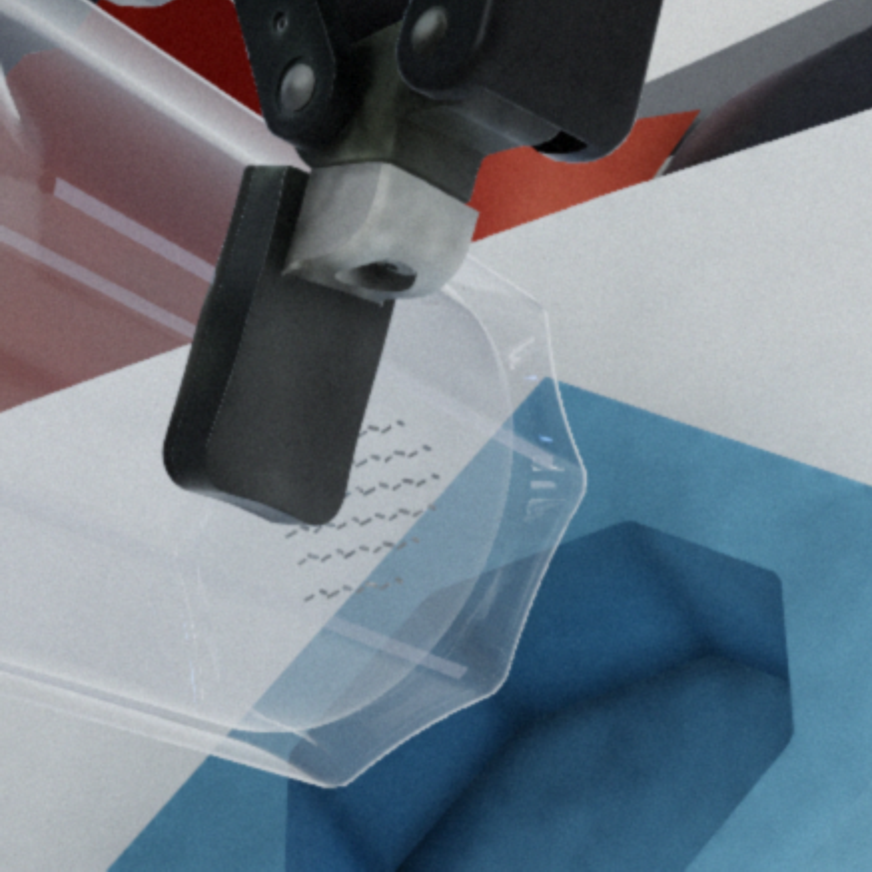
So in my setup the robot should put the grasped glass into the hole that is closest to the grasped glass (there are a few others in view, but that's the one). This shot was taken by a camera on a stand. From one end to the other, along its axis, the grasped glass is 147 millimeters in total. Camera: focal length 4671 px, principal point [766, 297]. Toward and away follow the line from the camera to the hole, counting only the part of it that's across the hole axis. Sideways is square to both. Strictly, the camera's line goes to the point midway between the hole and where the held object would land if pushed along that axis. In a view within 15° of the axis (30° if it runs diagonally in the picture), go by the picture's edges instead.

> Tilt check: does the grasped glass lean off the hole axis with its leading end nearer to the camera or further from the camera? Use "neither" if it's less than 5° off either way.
further
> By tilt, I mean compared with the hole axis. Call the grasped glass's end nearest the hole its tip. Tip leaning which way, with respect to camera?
Away from the camera.
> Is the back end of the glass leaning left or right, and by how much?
Left, 21.6°
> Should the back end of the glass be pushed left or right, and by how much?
Right, 21.6°
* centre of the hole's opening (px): [533, 745]
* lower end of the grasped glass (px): [375, 520]
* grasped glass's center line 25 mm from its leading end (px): [239, 458]
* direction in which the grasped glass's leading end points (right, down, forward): [0.60, 0.34, 0.73]
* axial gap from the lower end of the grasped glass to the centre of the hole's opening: 45.2 mm
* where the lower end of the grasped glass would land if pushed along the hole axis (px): [533, 748]
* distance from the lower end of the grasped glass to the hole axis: 0.4 mm
